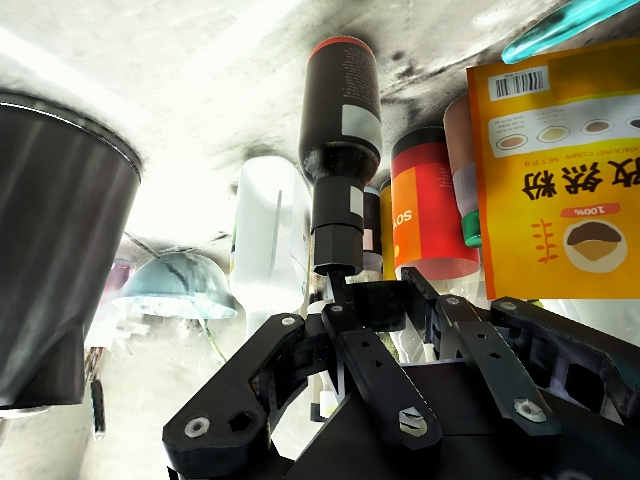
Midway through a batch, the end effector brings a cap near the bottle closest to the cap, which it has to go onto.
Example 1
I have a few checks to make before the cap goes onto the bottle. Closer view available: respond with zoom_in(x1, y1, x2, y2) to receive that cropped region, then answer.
zoom_in(270, 200, 480, 410)
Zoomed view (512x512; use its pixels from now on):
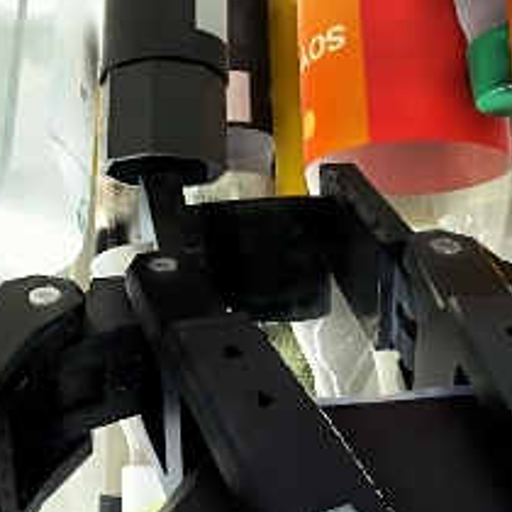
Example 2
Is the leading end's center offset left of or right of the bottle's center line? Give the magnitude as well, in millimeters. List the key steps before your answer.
Leading end at (243, 202), bottle at (161, 172)
Gap along the axis ≈ 6.3 mm
Pushed straight on, it lands at (242, 173)
Its miss has a component of 81.0 px right
Scale that way ≈ 4.6 px/mm
Offset = 81.0 / 4.6 = 17.6 mm
Answer: right, 17.6 mm
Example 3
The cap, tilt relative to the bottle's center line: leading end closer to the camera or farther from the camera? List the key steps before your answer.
If it were straight, the cap would be seen about 75° from end-on
It's seen about 88° from end-on
Its rear end leans 88 - 75 = 13° farther from the camera, so its leading end points closer to the camera
Answer: closer
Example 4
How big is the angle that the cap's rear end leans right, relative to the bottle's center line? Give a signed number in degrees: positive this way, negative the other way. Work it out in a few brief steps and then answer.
Leading end at (243, 202)
20 mm back along its center line: (253, 297)
If it were straight, that would be at (246, 296)
The difference has a component of 8.2 px right
At about 4.86 px/mm, that's 8.2 / 4.86 = 1.7 mm
Its rear end leans asin(1.7 / 20) = 5° that way, so its leading end points left
Answer: +5
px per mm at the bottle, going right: 4.6
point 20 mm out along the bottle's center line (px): (160, 264)
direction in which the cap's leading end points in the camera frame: [-0.08, -0.98, 0.18]
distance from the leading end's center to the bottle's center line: 17.6 mm
